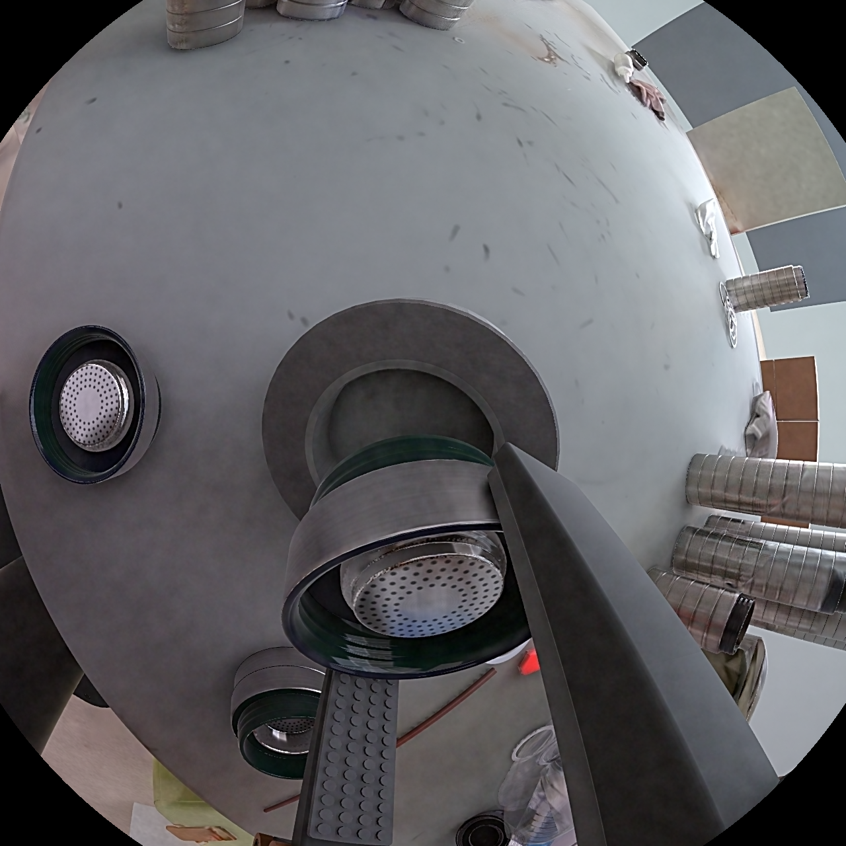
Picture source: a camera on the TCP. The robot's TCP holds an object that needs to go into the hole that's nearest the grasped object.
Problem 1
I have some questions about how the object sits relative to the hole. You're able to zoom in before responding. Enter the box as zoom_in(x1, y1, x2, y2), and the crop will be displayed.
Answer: zoom_in(240, 330, 700, 790)
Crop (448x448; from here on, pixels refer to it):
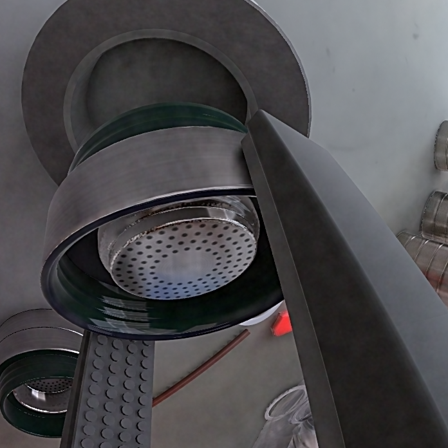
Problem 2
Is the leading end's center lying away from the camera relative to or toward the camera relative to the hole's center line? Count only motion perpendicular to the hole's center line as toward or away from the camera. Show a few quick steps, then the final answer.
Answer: Leading end at [167, 184], hole at [157, 129]
Gap along the axis ≈ 14.8 mm
Pushed straight in, it lands at [173, 159]
Its miss has a component of 24.1 px away from the camera
Scale that way ≈ 2.53 px/mm
Offset = 24.1 / 2.53 = 9.5 mm
Answer: Away
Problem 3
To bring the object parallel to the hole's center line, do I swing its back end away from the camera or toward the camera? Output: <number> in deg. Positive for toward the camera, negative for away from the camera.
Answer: 3
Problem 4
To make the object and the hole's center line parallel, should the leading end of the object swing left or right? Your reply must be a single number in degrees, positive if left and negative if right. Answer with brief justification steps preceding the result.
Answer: Leading end at [167, 184]
30 mm back along its center line: [185, 266]
If it were straight, that would be at [150, 258]
The difference has a component of 36.7 px right
At about 4.15 px/mm, that's 36.7 / 4.15 = 8.8 mm
Its back end leans asin(8.8 / 30) = 17° that way, so its leading end points left
Answer: -17
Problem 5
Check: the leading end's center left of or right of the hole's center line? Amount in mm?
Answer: Right, 7.8 mm
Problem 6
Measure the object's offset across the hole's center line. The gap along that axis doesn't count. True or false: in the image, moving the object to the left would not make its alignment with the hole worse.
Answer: True
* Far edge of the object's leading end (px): [148, 242]
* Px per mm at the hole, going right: 3.0
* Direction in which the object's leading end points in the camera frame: [-0.17, -0.47, 0.87]
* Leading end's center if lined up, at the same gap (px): [149, 153]
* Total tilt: 17°
